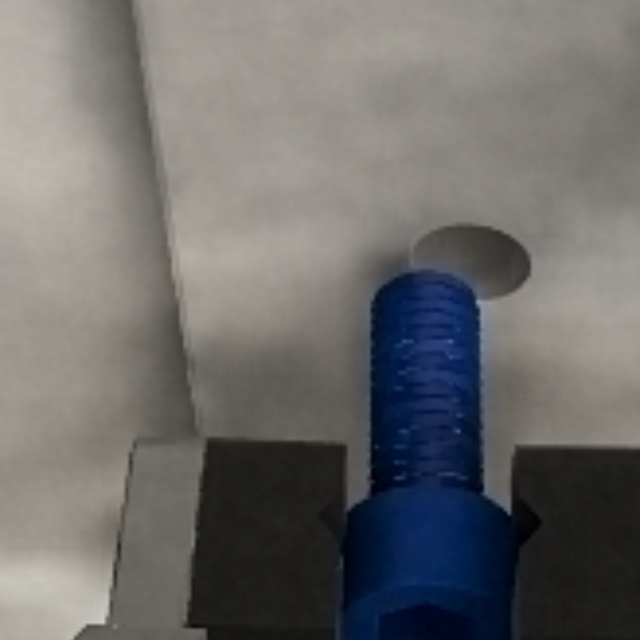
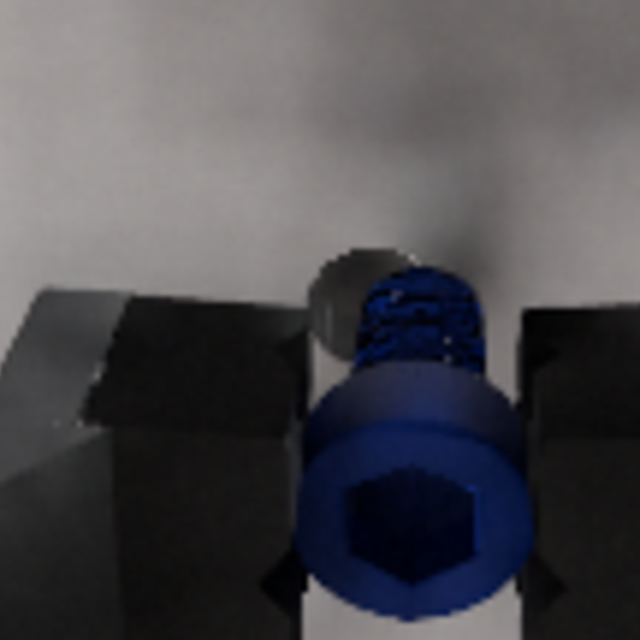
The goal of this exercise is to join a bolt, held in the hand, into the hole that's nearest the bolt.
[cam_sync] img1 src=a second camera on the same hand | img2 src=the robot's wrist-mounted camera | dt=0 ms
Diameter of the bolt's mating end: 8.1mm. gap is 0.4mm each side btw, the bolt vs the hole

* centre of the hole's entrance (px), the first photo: (469, 265)
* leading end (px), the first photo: (425, 305)
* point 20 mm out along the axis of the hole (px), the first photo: (443, 486)
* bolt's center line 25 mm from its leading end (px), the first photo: (426, 591)
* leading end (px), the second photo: (421, 317)
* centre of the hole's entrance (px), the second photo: (373, 308)
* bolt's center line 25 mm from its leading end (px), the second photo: (413, 495)
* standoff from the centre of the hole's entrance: 3.6 mm
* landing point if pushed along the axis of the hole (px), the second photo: (417, 298)
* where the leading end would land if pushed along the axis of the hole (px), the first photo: (430, 267)
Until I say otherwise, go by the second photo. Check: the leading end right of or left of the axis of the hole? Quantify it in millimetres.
right, 3.1 mm
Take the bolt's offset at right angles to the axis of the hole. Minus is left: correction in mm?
-3.1 mm
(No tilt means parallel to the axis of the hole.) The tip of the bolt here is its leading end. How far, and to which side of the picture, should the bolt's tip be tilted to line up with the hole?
6.1° to the left
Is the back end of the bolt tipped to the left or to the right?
left
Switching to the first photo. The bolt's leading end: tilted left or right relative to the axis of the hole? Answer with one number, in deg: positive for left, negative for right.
6.0
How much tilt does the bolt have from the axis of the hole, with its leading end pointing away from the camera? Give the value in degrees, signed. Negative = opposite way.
1.3
